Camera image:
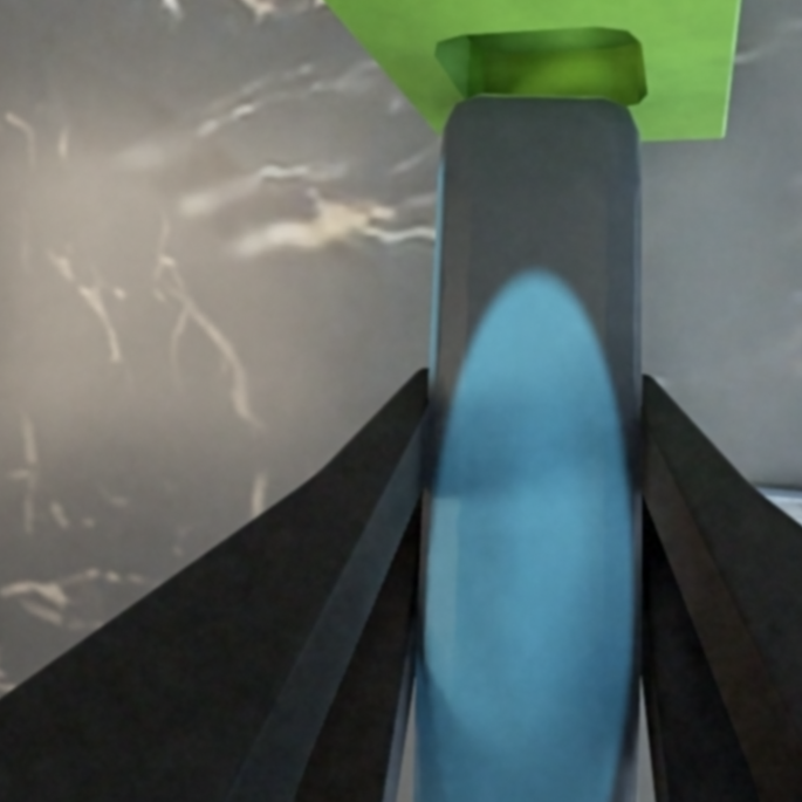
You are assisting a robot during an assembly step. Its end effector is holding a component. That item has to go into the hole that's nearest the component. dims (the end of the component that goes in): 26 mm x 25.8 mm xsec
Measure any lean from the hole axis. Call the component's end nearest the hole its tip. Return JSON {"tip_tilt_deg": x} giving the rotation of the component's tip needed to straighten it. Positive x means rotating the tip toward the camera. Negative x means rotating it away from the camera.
{"tip_tilt_deg": -8}
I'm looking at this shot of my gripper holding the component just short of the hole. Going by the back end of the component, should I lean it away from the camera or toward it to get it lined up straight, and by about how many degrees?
Toward the camera, 8°
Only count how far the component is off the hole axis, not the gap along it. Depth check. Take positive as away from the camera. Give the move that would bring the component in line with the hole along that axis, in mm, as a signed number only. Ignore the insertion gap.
-4
